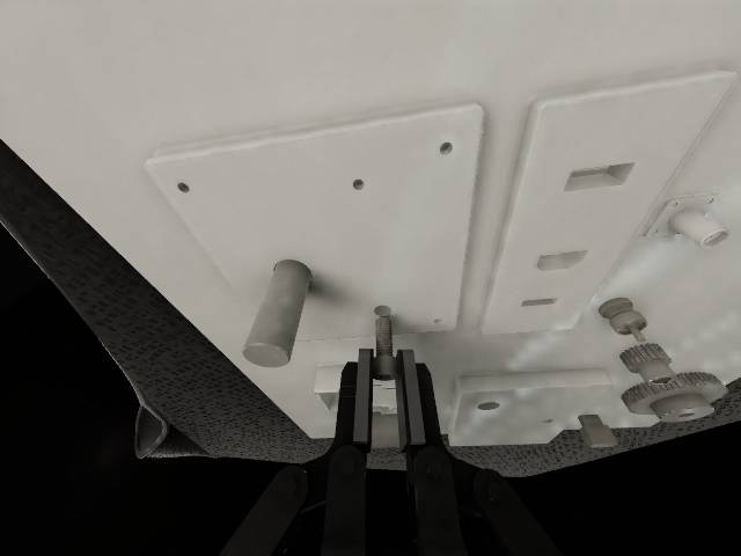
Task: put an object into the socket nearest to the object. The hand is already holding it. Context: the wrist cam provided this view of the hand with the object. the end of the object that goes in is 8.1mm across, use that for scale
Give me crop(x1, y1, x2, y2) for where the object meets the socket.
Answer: crop(320, 290, 440, 410)
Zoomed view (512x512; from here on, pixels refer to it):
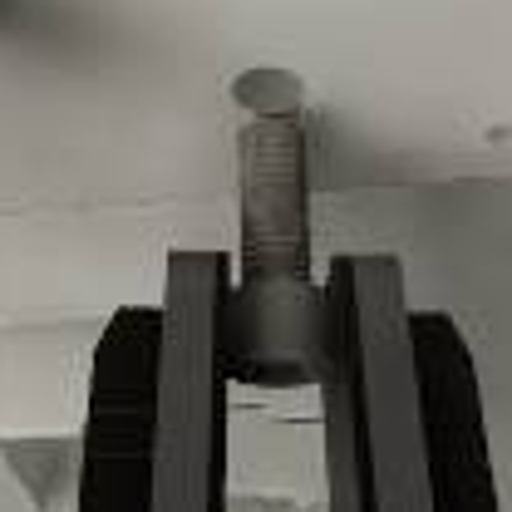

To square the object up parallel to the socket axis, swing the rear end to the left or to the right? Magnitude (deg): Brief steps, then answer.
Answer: Leading end at (271, 133)
20 mm back along its center line: (277, 295)
If it were straight, that would be at (275, 282)
The difference has a component of 0.7 px to the right
At about 9.08 px/mm, that's 0.7 / 9.08 = 0.1 mm
Its rear end leans asin(0.1 / 20) = 0° that way
=> 0°

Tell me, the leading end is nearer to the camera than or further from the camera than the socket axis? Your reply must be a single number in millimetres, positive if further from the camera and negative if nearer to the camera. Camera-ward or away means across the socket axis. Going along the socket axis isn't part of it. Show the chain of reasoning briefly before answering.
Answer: Leading end at (271, 133), socket at (268, 91)
Gap along the axis ≈ 5.1 mm
Pushed straight in, it lands at (270, 100)
Its miss has a component of 9.6 px further from the camera
Scale that way ≈ 5.04 px/mm
Offset = 9.6 / 5.04 = 1.9 mm
=> 1.9

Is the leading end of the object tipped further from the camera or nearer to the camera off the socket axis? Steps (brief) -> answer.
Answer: Leading end at (271, 133)
20 mm back along its center line: (277, 295)
If it were straight, that would be at (275, 282)
The difference has a component of 15.2 px further from the camera
At about 4.61 px/mm, that's 15.2 / 4.61 = 3.3 mm
Its rear end leans asin(3.3 / 20) = 9° that way, so its leading end points nearer to the camera
=> Nearer

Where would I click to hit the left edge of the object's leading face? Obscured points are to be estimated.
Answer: (237, 134)

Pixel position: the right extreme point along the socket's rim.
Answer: (304, 90)

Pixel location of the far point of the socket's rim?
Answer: (269, 113)

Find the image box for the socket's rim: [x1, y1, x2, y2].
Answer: [233, 67, 304, 113]

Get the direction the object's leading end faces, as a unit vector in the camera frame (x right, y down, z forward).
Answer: [0.00, -0.80, 0.60]

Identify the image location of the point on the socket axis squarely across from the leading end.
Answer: (269, 124)
